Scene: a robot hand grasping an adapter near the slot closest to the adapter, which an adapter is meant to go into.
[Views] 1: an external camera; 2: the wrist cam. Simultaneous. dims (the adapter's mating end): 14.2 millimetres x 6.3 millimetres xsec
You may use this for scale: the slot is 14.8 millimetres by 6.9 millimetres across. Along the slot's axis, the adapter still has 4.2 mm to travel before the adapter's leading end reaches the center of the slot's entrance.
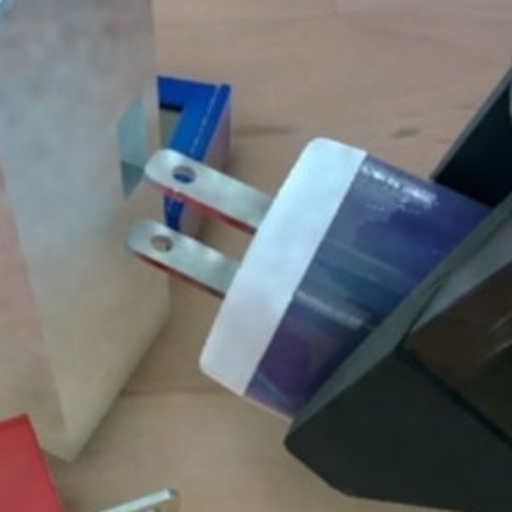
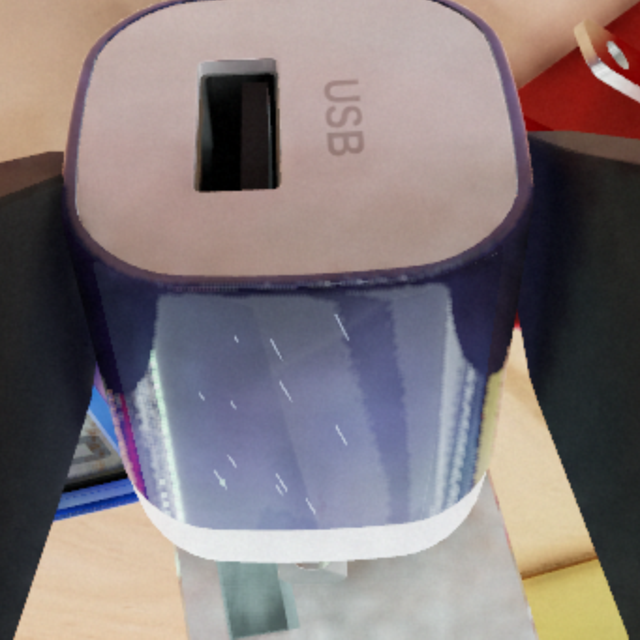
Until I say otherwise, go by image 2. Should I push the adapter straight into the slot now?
No. Swing the adapter's tail end 6° right and 10° toward the camera, pivoting on its leading end. Turn it 10° counterclockwise, as seen from its tail end. Move the adapter 5.3 mm left and 3.5 mm toward the camera. Then guide it straight in.
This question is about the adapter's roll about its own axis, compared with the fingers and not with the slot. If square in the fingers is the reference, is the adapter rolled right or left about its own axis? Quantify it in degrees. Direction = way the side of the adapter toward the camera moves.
0°
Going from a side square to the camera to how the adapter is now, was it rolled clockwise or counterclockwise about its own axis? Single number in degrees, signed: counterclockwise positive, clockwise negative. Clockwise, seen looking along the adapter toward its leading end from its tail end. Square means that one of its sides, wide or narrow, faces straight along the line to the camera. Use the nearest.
-1
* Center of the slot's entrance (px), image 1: (133, 148)
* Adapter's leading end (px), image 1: (139, 198)
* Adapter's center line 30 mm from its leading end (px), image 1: (350, 300)
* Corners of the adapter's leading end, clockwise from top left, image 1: (160, 145), (138, 222), (119, 249), (140, 172)
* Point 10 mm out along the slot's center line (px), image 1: (200, 172)
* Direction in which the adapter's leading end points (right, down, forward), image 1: [-0.88, -0.45, 0.16]
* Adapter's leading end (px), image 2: (311, 519)
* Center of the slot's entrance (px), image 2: (251, 560)
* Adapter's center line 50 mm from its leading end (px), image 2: (293, 129)
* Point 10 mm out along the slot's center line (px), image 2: (253, 526)
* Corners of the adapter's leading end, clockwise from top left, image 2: (278, 459), (339, 457), (346, 584), (280, 586)
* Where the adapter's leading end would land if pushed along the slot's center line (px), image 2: (308, 533)
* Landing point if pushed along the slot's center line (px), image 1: (111, 188)
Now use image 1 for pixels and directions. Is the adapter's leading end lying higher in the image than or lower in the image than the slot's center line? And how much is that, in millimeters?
Lower, 5.9 mm
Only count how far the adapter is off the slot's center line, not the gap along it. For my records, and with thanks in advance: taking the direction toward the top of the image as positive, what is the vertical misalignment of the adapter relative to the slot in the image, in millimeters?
-5.9 mm
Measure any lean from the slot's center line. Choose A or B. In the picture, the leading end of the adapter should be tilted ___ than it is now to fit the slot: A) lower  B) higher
A
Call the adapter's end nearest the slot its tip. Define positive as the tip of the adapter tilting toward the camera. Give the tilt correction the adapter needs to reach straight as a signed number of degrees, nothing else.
-11
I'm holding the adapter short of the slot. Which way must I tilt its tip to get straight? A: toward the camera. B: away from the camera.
B
